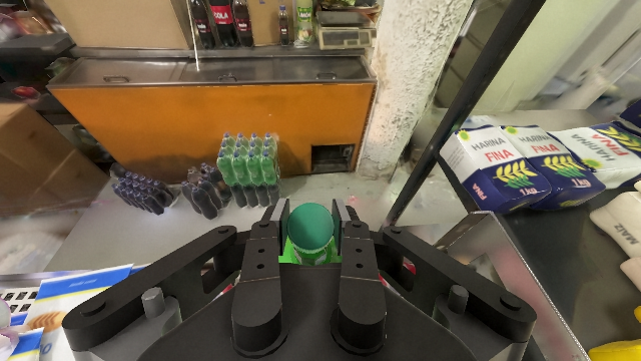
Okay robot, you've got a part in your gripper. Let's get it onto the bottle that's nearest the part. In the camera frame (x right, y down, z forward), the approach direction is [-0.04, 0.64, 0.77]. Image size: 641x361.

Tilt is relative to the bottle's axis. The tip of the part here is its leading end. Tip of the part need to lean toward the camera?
Yes
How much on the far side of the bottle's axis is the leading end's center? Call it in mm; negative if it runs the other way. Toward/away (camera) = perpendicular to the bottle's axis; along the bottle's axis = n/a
3.7
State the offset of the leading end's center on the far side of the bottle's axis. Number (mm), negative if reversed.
3.7
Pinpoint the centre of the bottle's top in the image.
(311, 243)
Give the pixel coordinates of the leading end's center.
(310, 229)
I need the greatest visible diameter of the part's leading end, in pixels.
46
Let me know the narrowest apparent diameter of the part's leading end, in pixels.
45
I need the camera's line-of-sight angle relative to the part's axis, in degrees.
10.4
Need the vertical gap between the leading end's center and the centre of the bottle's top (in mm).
14.4
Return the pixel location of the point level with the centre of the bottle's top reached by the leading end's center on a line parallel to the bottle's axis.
(310, 238)
